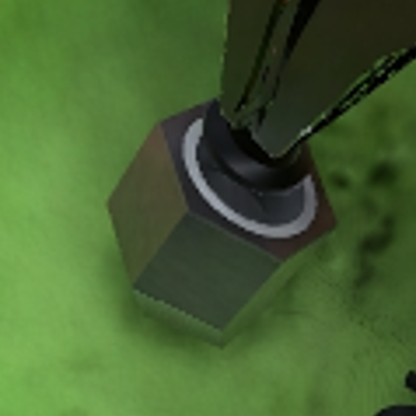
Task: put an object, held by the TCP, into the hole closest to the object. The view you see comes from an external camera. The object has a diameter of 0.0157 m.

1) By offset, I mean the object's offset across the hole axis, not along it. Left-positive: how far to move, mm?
-1.9 mm

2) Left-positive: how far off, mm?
1.9 mm

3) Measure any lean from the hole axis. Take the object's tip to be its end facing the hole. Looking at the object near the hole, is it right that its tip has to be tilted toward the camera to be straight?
Yes
